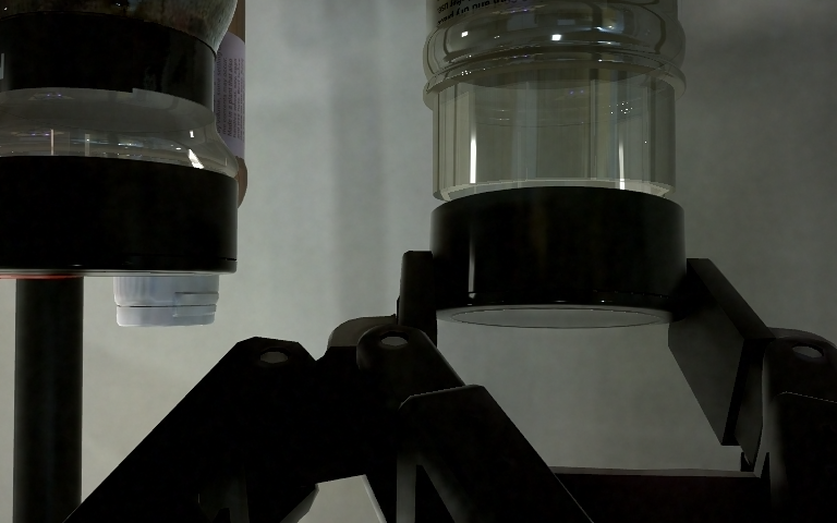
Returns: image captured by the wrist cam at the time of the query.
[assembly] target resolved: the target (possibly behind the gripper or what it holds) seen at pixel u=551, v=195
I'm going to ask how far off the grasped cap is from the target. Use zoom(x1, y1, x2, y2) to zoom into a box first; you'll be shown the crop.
zoom(340, 0, 830, 490)
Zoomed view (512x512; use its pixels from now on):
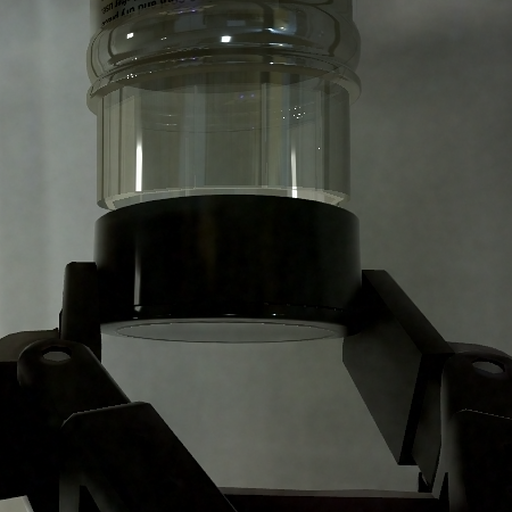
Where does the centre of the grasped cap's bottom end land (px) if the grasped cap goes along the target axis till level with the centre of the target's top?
(223, 206)
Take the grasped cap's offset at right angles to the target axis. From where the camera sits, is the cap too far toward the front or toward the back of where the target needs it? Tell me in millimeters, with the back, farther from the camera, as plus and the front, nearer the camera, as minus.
+4 mm
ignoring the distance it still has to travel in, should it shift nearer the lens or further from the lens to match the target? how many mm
nearer the lens, 4 mm
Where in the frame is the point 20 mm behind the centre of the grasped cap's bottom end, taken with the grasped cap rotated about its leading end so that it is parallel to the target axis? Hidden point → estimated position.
(223, 323)
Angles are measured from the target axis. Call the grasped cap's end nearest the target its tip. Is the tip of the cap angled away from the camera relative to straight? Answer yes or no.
yes
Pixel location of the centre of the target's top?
(220, 204)
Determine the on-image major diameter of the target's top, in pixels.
240 px
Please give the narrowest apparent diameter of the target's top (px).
29 px
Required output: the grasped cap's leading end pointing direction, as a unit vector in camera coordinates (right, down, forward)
[0.03, -0.99, 0.17]
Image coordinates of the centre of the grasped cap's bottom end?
(223, 227)
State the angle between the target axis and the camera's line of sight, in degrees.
83°
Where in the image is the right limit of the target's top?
(343, 201)
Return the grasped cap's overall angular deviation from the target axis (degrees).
7°
